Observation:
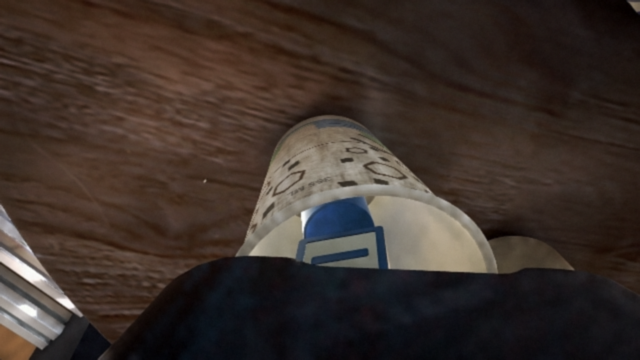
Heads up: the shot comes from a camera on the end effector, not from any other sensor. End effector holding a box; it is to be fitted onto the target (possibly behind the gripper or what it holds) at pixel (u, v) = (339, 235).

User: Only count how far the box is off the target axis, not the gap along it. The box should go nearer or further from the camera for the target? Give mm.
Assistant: Further, 1.8 mm.

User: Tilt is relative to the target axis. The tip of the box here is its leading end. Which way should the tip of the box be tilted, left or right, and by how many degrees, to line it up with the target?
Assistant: Left, 6 degrees

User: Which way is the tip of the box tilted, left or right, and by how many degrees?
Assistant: Right, 6 degrees
